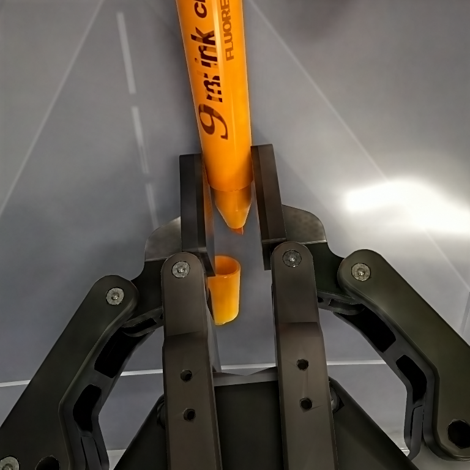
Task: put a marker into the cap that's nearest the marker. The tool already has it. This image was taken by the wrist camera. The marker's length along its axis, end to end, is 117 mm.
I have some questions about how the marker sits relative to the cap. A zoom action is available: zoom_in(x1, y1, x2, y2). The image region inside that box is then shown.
zoom_in(130, 120, 340, 330)
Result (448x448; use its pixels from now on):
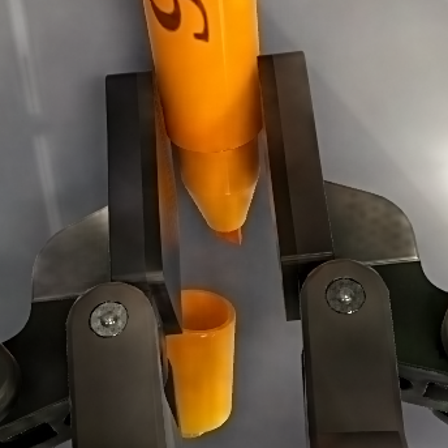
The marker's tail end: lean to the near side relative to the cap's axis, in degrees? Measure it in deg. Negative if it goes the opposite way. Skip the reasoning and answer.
11
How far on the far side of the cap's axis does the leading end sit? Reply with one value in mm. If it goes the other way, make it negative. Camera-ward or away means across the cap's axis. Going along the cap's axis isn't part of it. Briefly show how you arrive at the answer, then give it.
Leading end at (232, 241), cap at (196, 310)
Gap along the axis ≈ 19.5 mm
Pushed straight in, it lands at (223, 326)
Its miss has a component of 13.3 px to the near side
Scale that way ≈ 2.87 px/mm
Offset = 13.3 / 2.87 = 4.6 mm
Final answer: -4.6
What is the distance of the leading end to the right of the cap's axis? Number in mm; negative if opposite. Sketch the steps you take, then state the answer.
Leading end at (232, 241), cap at (196, 310)
Gap along the axis ≈ 19.5 mm
Pushed straight in, it lands at (223, 326)
Its miss has a component of 29.0 px right
Scale that way ≈ 4.99 px/mm
Offset = 29.0 / 4.99 = 5.8 mm
Final answer: 5.8
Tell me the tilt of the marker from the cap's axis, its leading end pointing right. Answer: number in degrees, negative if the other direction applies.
10
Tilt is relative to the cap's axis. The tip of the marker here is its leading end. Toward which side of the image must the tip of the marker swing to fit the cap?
Left
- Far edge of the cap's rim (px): (198, 292)
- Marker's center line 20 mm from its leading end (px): (221, 153)
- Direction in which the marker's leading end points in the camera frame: [0.10, 0.75, 0.65]
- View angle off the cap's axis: 56 deg
